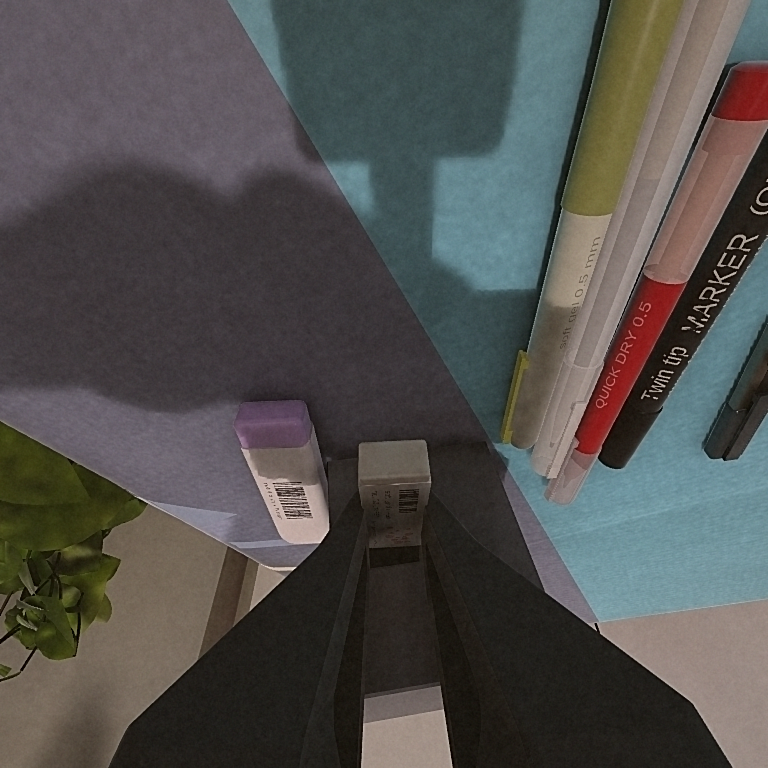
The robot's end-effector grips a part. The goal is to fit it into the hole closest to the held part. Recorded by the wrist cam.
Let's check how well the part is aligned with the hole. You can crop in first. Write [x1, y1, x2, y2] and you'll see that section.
[280, 330, 550, 600]
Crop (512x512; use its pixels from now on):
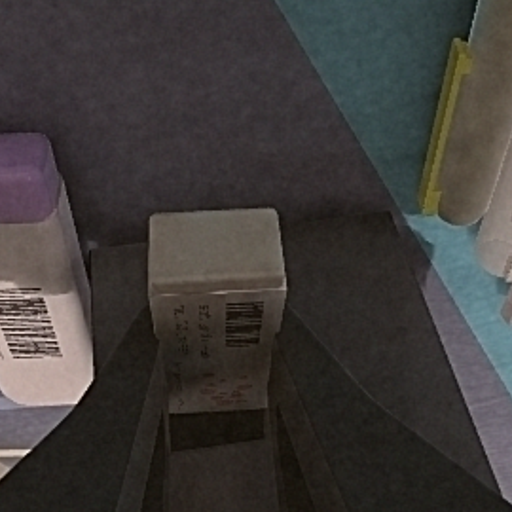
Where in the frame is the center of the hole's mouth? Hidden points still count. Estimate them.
[219, 405]
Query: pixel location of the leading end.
[215, 384]
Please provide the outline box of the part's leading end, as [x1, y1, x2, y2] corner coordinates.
[169, 354, 264, 415]
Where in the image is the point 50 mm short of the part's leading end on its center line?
[215, 246]
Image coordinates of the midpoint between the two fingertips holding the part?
[215, 334]
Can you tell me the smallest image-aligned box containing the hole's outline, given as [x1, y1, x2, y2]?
[159, 360, 283, 453]
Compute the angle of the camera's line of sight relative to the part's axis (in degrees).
17.7 degrees
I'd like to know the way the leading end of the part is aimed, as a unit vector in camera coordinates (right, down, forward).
[0.02, 0.62, 0.79]
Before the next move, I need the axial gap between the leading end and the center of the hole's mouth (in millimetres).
3 mm
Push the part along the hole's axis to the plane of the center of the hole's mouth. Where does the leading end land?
[215, 393]
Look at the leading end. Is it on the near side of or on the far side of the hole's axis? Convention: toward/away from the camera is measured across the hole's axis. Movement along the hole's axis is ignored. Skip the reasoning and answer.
far side
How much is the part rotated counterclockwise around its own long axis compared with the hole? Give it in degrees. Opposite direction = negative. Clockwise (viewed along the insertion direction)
-5.1
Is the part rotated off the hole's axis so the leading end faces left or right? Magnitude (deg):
left, 0.7 degrees
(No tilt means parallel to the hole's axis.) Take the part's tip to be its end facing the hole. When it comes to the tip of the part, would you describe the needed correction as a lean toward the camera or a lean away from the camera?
Toward
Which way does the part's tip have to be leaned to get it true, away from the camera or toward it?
Toward
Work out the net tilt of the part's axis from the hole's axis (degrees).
7.6 degrees
